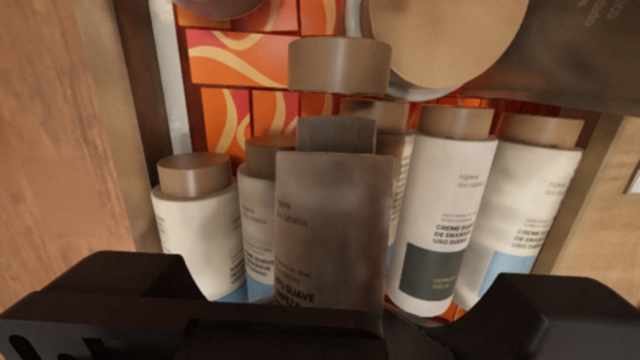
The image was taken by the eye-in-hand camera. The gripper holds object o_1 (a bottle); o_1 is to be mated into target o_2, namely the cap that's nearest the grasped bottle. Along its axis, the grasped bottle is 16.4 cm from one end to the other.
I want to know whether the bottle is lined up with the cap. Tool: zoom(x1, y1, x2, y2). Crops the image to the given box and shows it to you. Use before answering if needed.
zoom(190, 30, 520, 360)
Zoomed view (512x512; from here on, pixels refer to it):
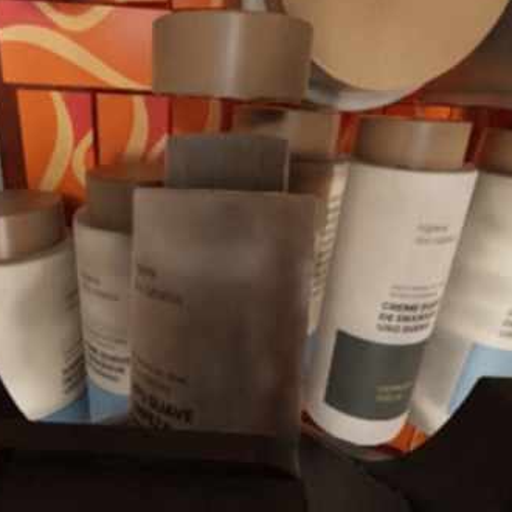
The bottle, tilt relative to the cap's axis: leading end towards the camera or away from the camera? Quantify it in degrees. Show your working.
Leading end at (227, 141)
50 mm back along its center line: (219, 294)
If it were straight, that would be at (217, 282)
The difference has a component of 14.6 px towards the camera
At about 1.35 px/mm, that's 14.6 / 1.35 = 10.8 mm
Its rear end leans asin(10.8 / 50) = 12° that way, so its leading end points away from the camera
=> away, 12°
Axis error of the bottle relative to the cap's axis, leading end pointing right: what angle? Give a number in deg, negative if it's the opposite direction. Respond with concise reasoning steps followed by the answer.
Leading end at (227, 141)
50 mm back along its center line: (219, 294)
If it were straight, that would be at (217, 282)
The difference has a component of 2.6 px right
At about 2.87 px/mm, that's 2.6 / 2.87 = 0.9 mm
Its rear end leans asin(0.9 / 50) = 1° that way, so its leading end points left
=> -1
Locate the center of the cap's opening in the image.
(227, 98)
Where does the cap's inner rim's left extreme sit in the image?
(159, 95)
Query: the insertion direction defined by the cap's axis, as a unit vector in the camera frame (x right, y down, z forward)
[0.04, -0.94, -0.33]
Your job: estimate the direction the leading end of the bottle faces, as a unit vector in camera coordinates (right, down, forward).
[0.04, -0.99, -0.12]
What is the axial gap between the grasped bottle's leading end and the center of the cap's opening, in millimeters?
13.0 mm
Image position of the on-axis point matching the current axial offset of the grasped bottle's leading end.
(225, 142)
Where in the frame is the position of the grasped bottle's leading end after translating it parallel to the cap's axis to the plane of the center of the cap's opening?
(229, 98)
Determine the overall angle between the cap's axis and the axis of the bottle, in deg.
13°
